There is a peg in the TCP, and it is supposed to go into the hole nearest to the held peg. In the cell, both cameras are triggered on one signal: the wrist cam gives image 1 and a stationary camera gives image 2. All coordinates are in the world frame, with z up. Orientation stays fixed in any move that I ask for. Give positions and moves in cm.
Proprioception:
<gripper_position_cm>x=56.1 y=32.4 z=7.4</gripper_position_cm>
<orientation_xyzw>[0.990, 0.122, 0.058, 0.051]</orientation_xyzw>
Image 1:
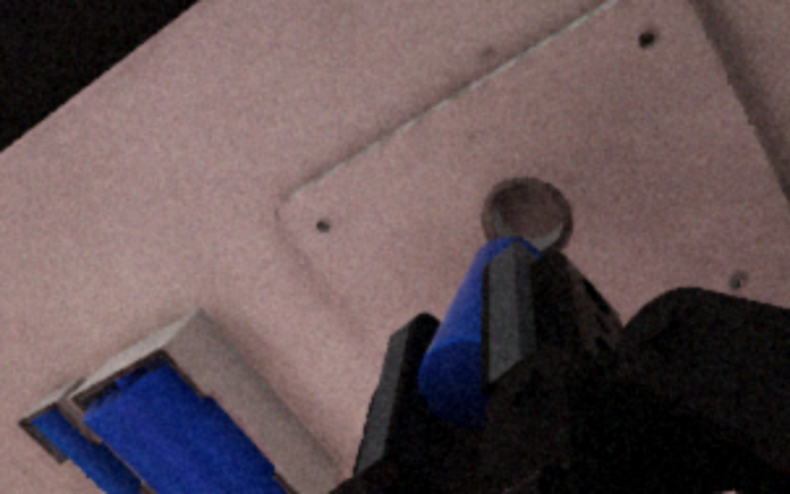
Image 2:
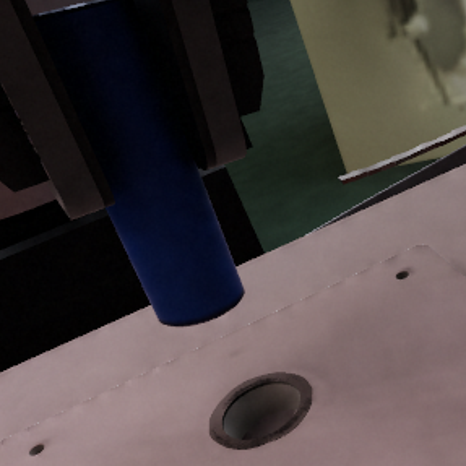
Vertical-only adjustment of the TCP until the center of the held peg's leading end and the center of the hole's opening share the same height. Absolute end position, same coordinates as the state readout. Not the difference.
x=56.1 y=32.4 z=4.7
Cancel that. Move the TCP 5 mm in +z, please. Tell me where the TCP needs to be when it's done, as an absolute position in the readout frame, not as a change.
x=56.1 y=32.4 z=7.9
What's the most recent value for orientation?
[0.990, 0.122, 0.058, 0.051]
